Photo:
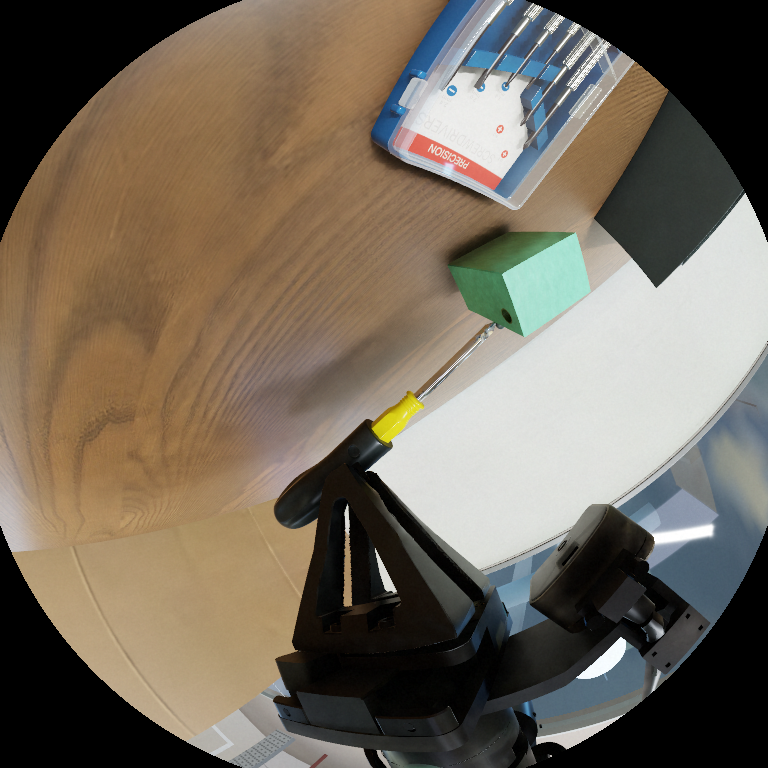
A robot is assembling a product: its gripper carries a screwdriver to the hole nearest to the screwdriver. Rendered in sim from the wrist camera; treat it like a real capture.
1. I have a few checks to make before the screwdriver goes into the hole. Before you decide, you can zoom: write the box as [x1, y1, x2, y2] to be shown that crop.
[430, 280, 550, 400]
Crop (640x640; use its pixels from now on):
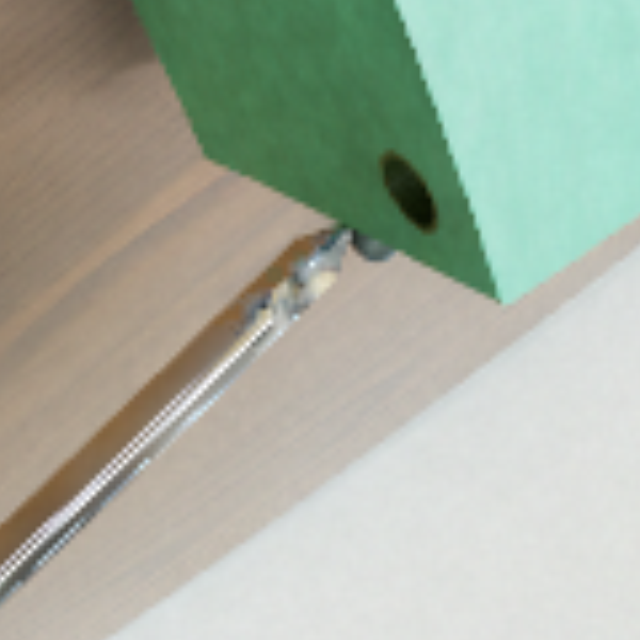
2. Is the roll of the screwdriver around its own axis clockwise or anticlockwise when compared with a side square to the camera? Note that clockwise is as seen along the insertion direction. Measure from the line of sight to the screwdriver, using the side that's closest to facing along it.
Clockwise
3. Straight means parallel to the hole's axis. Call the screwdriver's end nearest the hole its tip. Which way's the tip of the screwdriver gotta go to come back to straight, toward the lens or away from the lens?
Away
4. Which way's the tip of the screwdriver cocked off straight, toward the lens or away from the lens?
Toward
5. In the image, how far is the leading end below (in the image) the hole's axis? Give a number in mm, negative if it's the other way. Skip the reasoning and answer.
-0.3
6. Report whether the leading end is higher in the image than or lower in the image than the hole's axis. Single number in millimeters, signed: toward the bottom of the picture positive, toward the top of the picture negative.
-0.3
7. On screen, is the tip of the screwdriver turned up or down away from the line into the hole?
up
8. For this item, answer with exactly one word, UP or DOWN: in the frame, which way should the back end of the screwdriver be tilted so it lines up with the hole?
UP
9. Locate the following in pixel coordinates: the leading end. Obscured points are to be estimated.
(345,229)
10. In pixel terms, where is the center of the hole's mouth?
(409,192)
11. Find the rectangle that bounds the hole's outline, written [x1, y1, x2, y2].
[384, 157, 434, 227]
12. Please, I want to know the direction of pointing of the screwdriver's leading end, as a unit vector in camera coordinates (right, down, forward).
[0.71, -0.69, -0.16]
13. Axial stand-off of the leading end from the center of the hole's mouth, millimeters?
6.8 mm
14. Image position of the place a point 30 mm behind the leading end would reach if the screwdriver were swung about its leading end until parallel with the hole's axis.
(42,420)
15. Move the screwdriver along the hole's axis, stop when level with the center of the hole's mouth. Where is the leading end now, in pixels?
(407,189)
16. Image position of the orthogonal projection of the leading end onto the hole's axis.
(346,232)
